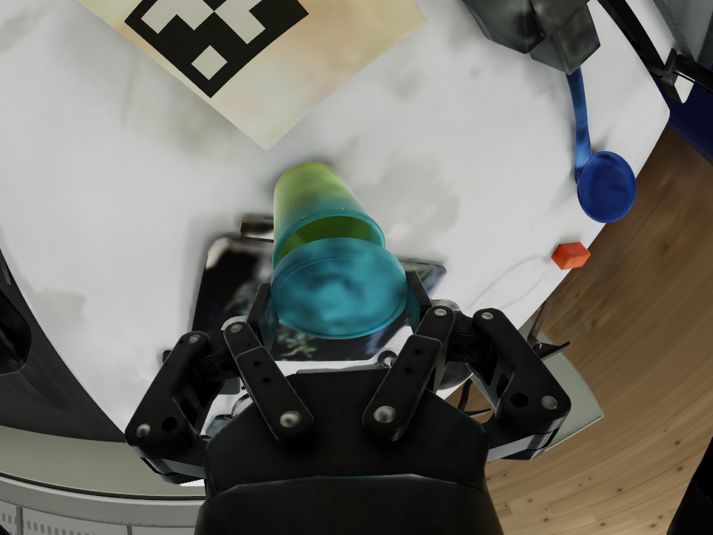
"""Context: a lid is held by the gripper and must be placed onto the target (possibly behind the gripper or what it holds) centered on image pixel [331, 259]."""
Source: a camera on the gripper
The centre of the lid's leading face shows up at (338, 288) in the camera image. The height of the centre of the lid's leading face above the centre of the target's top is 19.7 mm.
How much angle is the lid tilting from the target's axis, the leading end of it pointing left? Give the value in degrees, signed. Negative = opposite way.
-12

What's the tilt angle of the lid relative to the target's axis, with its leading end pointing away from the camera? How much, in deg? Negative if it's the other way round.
3

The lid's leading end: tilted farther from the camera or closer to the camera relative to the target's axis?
farther

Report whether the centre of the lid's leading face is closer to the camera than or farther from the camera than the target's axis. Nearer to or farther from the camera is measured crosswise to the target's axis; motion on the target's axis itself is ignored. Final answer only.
farther

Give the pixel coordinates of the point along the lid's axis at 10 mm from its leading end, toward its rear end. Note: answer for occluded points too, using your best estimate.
(339, 303)

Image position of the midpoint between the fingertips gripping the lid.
(338, 285)

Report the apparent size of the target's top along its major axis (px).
116

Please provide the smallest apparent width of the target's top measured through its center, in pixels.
82

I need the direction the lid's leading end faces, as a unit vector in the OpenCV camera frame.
[-0.07, -0.71, 0.70]

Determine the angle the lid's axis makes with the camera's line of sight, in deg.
49

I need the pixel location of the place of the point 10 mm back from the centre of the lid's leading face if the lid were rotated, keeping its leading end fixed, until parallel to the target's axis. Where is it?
(343, 303)

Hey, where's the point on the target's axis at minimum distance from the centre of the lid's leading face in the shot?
(339, 285)

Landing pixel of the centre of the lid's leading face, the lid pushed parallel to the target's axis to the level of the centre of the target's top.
(330, 263)
